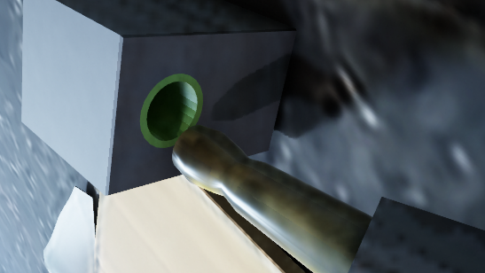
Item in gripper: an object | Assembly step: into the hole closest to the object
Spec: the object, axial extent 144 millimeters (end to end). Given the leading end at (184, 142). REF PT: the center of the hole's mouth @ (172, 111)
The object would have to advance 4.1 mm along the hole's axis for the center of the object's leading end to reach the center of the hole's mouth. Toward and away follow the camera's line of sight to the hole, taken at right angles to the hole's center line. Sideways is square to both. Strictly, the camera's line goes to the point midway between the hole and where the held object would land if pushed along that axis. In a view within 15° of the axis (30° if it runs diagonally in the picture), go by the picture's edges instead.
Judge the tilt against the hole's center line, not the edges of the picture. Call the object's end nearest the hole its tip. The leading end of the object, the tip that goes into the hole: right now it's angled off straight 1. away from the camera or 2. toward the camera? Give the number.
2
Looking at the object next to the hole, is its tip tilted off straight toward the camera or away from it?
Its tip is tilted off toward the camera.
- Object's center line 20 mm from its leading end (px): (262, 194)
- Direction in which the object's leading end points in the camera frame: [-0.73, -0.44, 0.52]
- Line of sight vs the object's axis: 53°
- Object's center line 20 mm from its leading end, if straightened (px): (258, 192)
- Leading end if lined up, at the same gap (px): (186, 120)
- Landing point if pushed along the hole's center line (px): (170, 133)
